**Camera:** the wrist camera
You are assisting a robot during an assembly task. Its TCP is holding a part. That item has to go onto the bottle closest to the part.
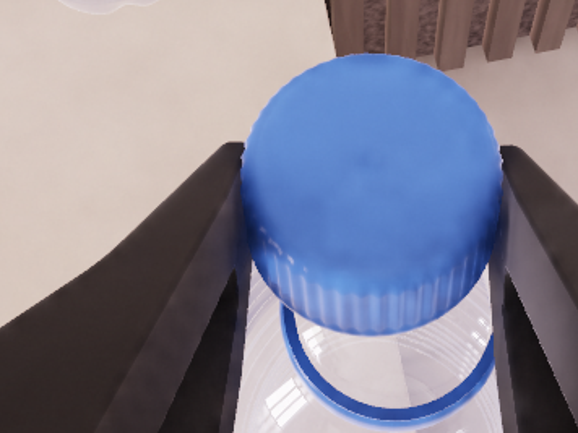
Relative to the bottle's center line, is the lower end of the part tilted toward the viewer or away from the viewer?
Toward
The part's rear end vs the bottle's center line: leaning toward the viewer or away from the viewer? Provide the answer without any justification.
Away
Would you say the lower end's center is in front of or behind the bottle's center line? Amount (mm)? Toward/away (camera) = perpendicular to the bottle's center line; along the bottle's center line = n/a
5.7 mm behind
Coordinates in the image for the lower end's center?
(371, 209)
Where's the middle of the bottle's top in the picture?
(396, 275)
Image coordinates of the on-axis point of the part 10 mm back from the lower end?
(372, 172)
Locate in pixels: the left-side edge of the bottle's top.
(289, 268)
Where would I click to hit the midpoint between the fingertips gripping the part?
(371, 184)
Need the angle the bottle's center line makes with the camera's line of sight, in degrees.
16
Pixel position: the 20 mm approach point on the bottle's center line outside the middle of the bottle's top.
(403, 218)
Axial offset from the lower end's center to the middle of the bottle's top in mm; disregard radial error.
6.1 mm
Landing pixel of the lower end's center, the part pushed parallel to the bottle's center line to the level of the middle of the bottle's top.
(370, 227)
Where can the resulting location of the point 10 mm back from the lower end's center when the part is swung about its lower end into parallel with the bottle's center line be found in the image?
(372, 177)
